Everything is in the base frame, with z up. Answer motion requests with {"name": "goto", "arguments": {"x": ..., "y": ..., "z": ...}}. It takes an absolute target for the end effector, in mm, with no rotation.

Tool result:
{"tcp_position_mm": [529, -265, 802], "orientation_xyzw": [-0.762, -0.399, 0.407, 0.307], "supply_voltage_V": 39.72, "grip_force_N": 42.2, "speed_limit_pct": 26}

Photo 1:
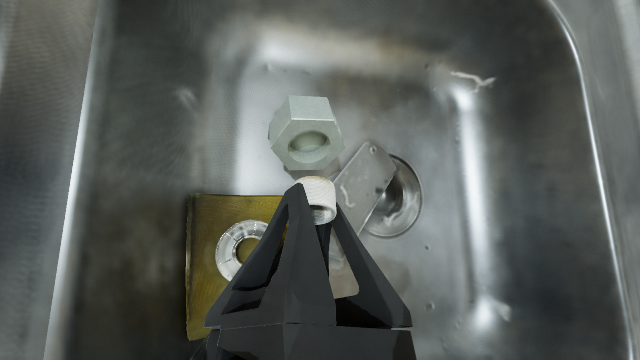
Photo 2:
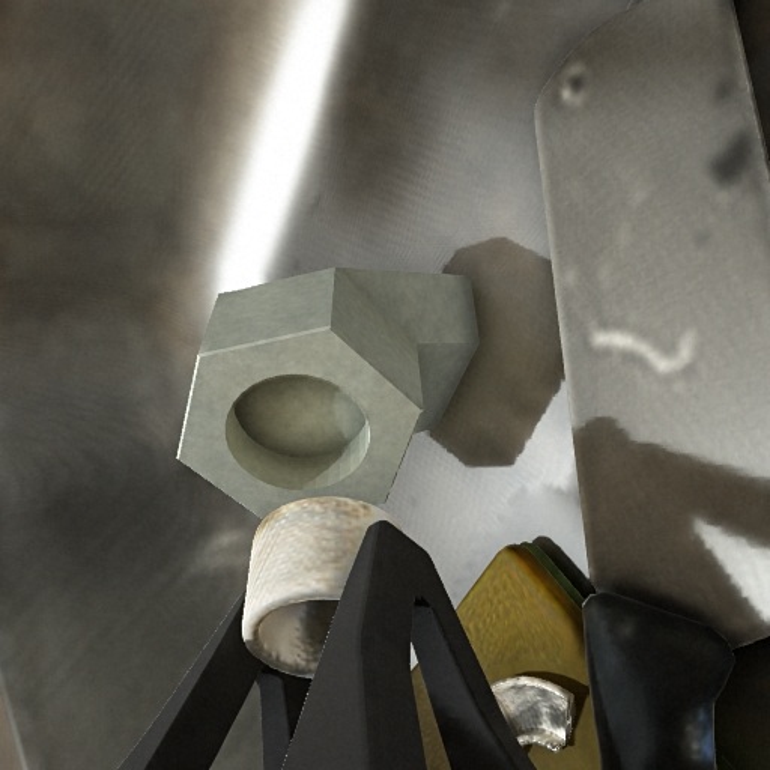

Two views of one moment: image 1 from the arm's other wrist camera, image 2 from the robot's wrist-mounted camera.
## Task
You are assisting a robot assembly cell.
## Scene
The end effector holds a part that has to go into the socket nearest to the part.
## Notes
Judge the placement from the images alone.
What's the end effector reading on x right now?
529
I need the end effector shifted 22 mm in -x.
{"name": "goto", "arguments": {"x": 507, "y": -265, "z": 802}}
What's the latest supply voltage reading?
39.72 V
